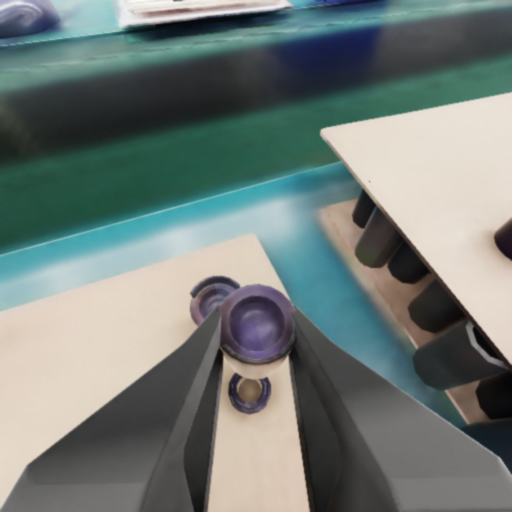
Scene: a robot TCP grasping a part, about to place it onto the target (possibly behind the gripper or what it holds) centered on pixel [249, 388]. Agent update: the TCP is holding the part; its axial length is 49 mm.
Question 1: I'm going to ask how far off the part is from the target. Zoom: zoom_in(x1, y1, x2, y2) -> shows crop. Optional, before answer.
zoom_in(160, 250, 360, 450)
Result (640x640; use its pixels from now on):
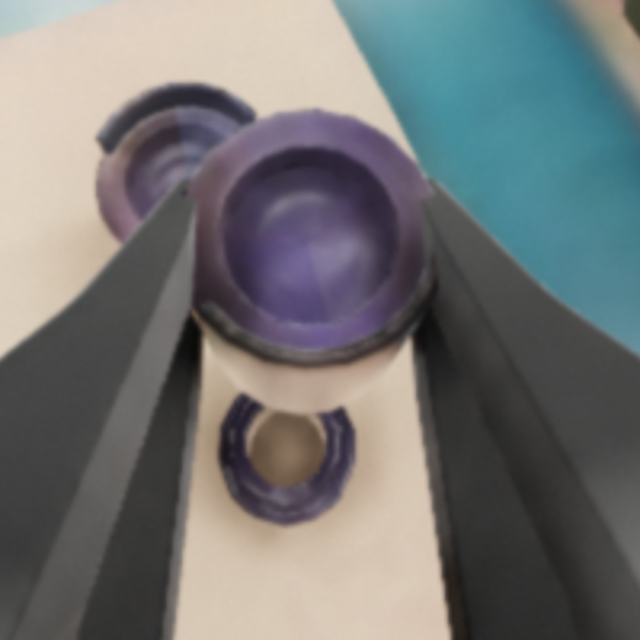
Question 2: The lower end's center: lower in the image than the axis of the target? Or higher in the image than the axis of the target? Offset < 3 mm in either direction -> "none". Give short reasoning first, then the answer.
Lower end at (304, 307), target at (286, 442)
Gap along the axis ≈ 34.6 mm
Pushed straight on, it lands at (303, 363)
Its miss has a component of 78.7 px toward the top of the picture
Scale that way ≈ 5.85 px/mm
Offset = 78.7 / 5.85 = 13.5 mm
=> Higher
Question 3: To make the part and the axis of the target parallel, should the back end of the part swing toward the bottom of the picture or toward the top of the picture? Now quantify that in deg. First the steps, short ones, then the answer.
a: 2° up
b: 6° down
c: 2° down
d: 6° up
Lower end at (304, 307)
30 mm back along its center line: (307, 260)
If it were straight, that would be at (306, 235)
The difference has a component of 23.9 px toward the bottom of the picture
At about 7.68 px/mm, that's 23.9 / 7.68 = 3.1 mm
Its back end leans asin(3.1 / 30) = 6° that way, so its lower end points toward the top of the picture
=> d
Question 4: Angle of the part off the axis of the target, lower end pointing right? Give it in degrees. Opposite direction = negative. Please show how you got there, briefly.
Lower end at (304, 307)
30 mm back along its center line: (307, 260)
If it were straight, that would be at (306, 235)
The difference has a component of 1.5 px right
At about 7.93 px/mm, that's 1.5 / 7.93 = 0.2 mm
Its back end leans asin(0.2 / 30) = 0° that way
=> 0
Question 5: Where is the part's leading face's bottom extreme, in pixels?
(304, 415)
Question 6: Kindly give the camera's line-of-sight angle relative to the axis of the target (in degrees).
9°
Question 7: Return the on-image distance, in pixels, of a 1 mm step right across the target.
5.6
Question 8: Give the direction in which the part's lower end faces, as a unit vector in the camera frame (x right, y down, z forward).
[-0.01, 0.48, 0.88]
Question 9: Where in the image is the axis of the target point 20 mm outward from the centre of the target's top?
(285, 419)
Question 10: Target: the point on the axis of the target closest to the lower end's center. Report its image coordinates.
(284, 399)
